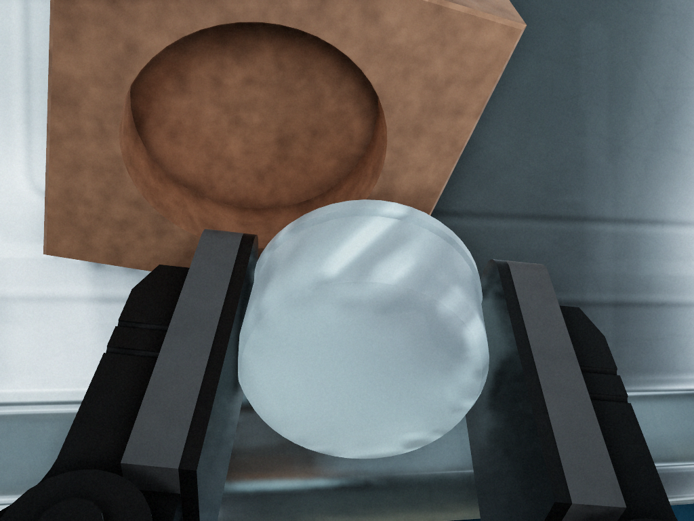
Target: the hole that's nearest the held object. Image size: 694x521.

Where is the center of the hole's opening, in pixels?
(256, 149)
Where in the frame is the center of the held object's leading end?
(365, 295)
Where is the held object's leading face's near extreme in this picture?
(363, 195)
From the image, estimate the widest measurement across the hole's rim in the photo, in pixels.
268 px
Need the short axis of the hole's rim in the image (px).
225 px
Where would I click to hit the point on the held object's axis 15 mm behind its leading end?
(365, 369)
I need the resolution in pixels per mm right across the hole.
7.2
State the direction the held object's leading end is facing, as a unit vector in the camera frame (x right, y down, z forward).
[0.02, -0.56, 0.83]
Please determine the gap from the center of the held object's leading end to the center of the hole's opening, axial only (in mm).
13.9 mm
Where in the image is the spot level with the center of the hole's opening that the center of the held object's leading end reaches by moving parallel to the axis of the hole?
(355, 233)
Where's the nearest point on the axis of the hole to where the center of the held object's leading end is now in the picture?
(255, 211)
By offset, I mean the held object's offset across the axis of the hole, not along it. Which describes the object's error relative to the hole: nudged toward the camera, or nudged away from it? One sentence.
It's nudged away from the camera.
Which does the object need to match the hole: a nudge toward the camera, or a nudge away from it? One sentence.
It needs a nudge toward the camera.
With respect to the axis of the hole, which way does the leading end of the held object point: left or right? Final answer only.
Right
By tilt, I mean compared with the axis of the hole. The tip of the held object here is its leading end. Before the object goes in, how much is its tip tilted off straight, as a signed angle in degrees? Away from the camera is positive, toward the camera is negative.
+9°
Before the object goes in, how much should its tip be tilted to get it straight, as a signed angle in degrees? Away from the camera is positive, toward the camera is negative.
-9°
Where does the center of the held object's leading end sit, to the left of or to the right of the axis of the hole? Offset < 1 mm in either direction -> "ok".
Right
